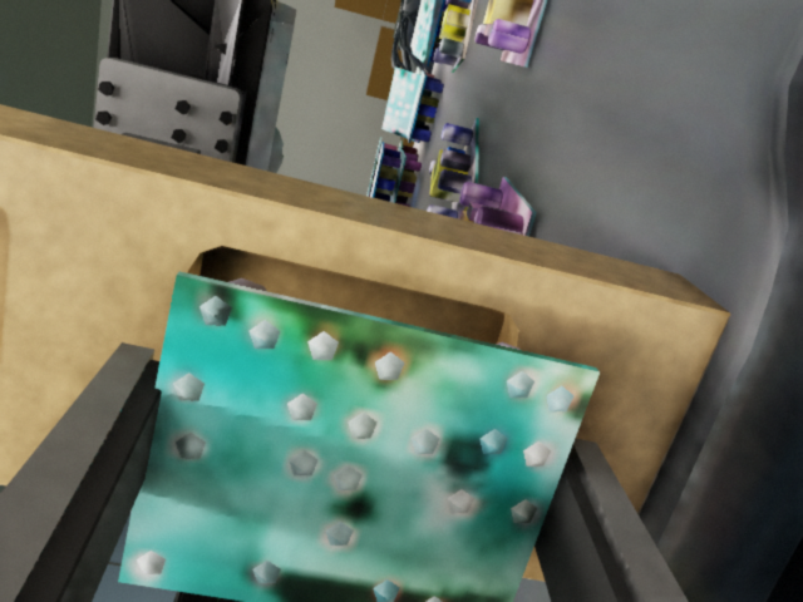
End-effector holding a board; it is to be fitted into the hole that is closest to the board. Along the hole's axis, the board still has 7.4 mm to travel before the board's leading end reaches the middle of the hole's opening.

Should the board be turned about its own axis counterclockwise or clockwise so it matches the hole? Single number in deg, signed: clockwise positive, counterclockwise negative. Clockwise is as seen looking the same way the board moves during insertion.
-1.6
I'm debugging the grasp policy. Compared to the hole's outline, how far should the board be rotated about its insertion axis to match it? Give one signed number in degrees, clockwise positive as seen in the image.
-1.6°
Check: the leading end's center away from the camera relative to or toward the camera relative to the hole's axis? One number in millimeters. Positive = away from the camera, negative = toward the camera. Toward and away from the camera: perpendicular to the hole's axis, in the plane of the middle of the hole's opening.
0
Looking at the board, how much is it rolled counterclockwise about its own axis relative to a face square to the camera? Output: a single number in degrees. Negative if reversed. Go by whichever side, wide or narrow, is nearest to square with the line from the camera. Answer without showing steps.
-17.4
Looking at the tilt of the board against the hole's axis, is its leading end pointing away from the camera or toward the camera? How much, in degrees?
away, 4.0°
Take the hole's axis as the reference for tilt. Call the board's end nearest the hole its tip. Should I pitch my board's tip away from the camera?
No.
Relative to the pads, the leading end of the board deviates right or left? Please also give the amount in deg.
left, 0.1°
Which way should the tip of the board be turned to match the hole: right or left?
Right
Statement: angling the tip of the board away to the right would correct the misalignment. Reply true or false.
true
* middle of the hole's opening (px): (337, 389)
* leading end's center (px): (350, 416)
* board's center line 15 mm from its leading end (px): (352, 469)
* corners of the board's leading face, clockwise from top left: (214, 269), (534, 348), (465, 541), (167, 483)
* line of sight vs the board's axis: 26.8°
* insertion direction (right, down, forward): [-0.05, -0.36, 0.93]
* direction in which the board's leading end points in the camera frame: [-0.09, -0.30, 0.95]
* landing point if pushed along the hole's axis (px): (351, 392)
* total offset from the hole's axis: 2 mm
